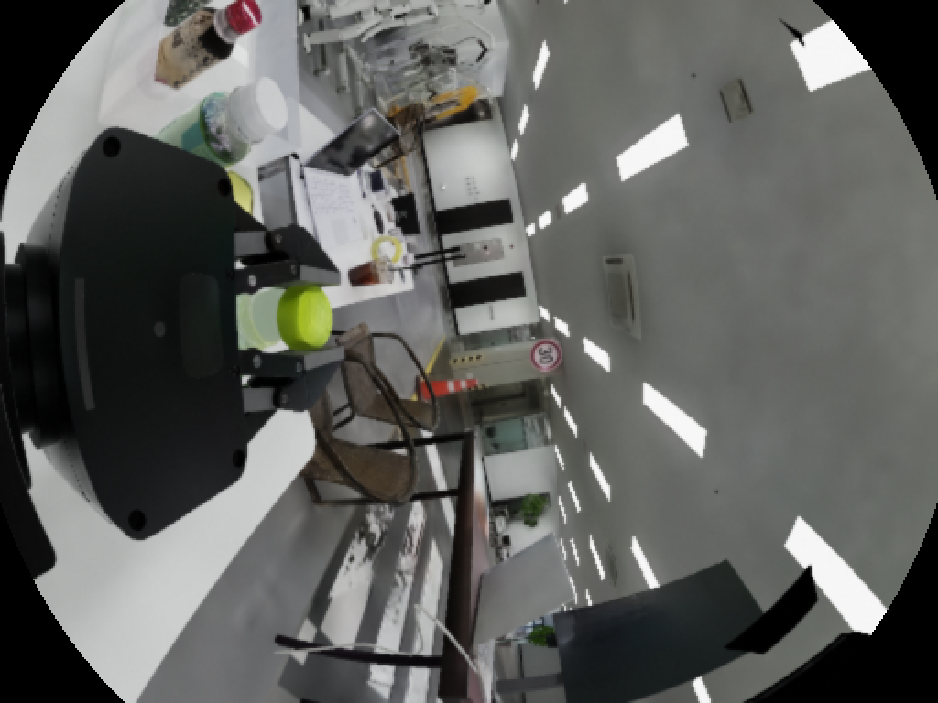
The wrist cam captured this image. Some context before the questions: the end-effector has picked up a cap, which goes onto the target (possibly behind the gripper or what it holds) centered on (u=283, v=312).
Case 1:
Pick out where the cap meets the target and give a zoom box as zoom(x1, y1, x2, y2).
zoom(210, 210, 400, 400)
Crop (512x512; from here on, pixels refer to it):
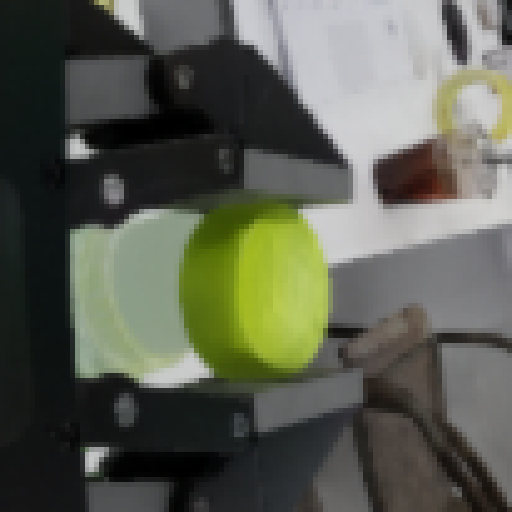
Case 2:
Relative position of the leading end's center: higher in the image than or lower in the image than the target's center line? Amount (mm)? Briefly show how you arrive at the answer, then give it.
Leading end at [235, 293], target at [196, 276]
Gap along the axis ≈ 11.0 mm
Pushed straight on, it lands at [186, 305]
Its miss has a component of 25.7 px toward the bottom of the picture
Scale that way ≈ 5.52 px/mm
Offset = 25.7 / 5.52 = 4.7 mm
Answer: Lower, 4.7 mm
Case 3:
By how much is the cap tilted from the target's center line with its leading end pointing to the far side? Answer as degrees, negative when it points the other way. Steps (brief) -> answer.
If it were straight, the cap would be seen about 59° from end-on
It's seen about 52° from end-on
Its back end leans 59 - 52 = 7° to the near side, so its leading end points to the far side
Answer: 7
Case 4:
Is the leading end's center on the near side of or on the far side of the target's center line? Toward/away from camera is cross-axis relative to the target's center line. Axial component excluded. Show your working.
Leading end at [235, 293], target at [196, 276]
Gap along the axis ≈ 11.0 mm
Pushed straight on, it lands at [186, 305]
Its miss has a component of 16.3 px to the near side
Scale that way ≈ 2.96 px/mm
Offset = 16.3 / 2.96 = 5.5 mm
Answer: Near side
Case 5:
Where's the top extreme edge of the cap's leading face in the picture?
[224, 204]
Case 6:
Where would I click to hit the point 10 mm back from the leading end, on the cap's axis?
[280, 288]
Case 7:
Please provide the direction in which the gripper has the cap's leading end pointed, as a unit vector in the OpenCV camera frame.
[-0.99, 0.02, 0.16]
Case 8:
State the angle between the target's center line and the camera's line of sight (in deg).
57°
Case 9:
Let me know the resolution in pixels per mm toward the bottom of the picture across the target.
5.4
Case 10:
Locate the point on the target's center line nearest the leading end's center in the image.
[244, 263]
